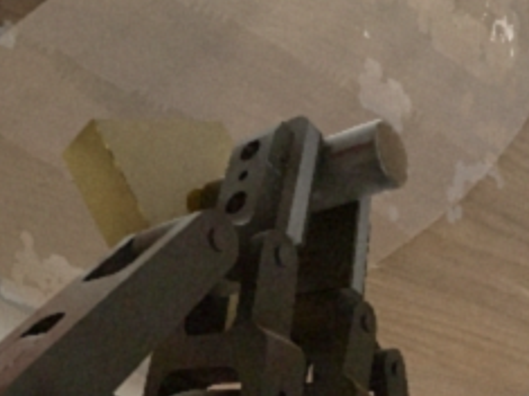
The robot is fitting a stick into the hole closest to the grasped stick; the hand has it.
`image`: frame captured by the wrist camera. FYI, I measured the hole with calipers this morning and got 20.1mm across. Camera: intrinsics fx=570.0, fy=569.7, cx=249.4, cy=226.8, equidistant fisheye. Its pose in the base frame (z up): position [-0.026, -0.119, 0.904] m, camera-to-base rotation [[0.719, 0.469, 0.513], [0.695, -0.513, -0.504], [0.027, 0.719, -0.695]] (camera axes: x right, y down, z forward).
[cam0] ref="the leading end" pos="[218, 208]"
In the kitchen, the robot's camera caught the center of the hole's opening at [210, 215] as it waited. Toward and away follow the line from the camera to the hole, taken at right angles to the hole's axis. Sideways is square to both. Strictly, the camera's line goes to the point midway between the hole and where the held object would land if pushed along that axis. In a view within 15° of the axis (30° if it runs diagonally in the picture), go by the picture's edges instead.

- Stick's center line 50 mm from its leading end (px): [354, 164]
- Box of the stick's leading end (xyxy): [197, 181, 238, 237]
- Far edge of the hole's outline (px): [223, 204]
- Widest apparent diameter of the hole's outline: 63 px
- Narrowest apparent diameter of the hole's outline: 34 px
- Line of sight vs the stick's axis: 48°
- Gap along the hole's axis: 4 mm
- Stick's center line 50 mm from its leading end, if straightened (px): [340, 112]

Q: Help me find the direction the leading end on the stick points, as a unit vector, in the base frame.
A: [-0.11, -0.94, -0.31]

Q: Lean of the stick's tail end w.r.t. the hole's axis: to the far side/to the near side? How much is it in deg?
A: Near side, 12°

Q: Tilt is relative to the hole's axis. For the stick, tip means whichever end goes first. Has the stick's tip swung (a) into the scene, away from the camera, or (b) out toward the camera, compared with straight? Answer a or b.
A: a

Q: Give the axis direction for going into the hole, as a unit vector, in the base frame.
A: [0.00, -1.00, 0.00]

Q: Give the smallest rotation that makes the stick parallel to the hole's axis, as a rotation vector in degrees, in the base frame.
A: [-18, 0, 6]

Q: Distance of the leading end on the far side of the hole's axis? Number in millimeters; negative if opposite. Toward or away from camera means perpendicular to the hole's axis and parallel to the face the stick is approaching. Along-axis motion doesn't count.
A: 0

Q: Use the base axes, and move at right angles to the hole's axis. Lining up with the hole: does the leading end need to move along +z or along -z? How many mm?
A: 0 mm
